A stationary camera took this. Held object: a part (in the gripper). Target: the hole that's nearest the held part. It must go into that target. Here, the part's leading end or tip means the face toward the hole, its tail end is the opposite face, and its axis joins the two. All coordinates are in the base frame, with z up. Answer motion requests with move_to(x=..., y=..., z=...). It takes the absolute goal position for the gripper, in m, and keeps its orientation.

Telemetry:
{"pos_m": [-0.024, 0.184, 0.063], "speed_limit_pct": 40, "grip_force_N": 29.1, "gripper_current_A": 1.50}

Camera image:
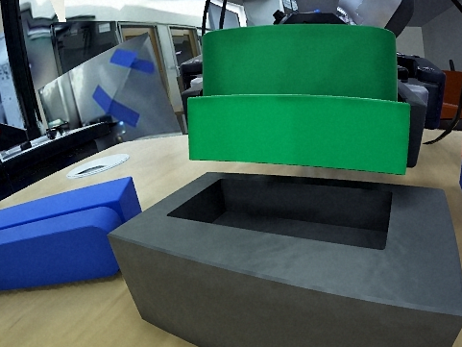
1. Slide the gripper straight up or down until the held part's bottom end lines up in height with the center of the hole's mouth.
move_to(x=-0.024, y=0.184, z=0.053)

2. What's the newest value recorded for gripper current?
1.50 A
